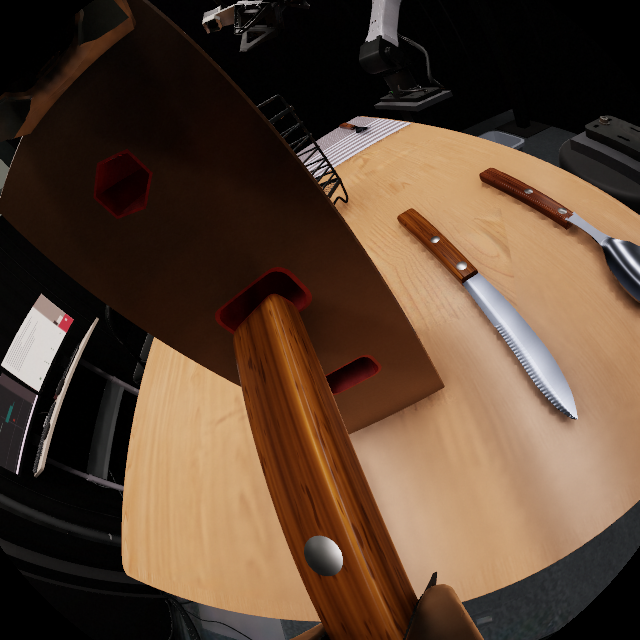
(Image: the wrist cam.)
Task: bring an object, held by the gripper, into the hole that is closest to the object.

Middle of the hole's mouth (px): (262, 308)
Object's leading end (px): (261, 313)
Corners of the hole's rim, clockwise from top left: (213, 316), (278, 265), (313, 300), (250, 342)
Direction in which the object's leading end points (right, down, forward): [-0.33, -0.68, 0.65]
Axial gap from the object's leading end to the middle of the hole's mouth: 2.1 mm
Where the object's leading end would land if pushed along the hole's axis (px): (261, 308)
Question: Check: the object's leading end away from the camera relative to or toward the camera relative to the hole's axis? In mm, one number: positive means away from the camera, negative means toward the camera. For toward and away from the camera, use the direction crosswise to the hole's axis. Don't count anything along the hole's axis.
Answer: -0.1
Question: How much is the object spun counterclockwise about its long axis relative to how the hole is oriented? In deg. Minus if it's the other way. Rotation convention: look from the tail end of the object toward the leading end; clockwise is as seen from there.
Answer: 7
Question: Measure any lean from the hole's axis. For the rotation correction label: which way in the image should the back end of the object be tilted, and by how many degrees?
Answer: Left, 9°
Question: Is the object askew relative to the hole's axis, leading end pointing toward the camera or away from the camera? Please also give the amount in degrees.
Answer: Toward, 1 degree
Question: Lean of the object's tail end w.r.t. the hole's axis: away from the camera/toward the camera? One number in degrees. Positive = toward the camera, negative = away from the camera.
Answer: -1
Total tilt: 9 degrees
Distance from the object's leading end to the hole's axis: 0.4 mm
